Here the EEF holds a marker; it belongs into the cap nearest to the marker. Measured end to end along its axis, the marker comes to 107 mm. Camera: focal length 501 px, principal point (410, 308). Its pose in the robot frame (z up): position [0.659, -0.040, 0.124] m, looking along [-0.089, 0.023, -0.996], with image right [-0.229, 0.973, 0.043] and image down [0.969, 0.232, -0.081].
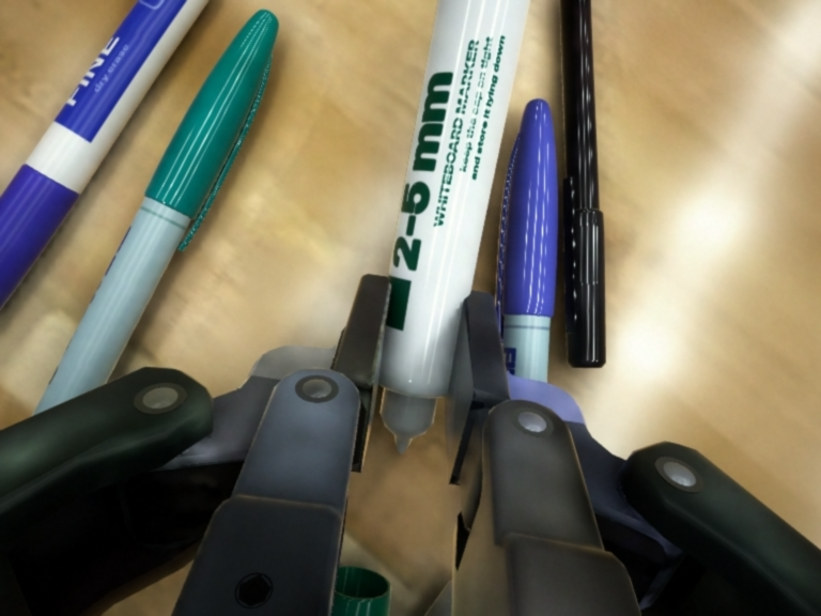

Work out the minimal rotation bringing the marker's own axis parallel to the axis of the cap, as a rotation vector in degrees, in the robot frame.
[1, -12, 0]
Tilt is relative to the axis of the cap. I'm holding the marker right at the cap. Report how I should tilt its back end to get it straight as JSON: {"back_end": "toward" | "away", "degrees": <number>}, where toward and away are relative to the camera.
{"back_end": "away", "degrees": 12.0}
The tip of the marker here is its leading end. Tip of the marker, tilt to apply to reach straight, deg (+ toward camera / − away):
12.0°
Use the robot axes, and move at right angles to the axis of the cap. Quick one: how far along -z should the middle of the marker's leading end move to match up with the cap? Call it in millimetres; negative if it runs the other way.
+1.0
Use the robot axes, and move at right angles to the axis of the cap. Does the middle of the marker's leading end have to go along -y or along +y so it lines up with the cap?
-y
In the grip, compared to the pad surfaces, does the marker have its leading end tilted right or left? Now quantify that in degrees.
left, 0.9 deg
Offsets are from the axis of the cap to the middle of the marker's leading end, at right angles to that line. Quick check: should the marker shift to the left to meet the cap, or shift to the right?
It should shift to the left.
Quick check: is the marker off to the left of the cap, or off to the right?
It's off to the right.
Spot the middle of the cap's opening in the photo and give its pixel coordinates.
(356, 581)
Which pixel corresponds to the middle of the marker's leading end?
(400, 452)
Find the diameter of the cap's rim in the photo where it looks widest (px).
64 px
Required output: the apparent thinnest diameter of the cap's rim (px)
30 px
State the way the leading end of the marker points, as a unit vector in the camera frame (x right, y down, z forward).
[-0.18, 0.98, 0.13]
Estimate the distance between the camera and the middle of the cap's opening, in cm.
12.5 cm
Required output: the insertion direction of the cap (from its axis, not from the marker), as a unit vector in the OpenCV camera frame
[-0.17, 0.98, -0.08]
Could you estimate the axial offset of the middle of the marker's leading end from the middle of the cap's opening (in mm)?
29.0 mm
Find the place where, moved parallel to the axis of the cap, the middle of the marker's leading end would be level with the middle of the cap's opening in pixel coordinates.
(377, 587)
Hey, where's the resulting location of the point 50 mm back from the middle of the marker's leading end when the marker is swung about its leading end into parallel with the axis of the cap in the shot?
(439, 233)
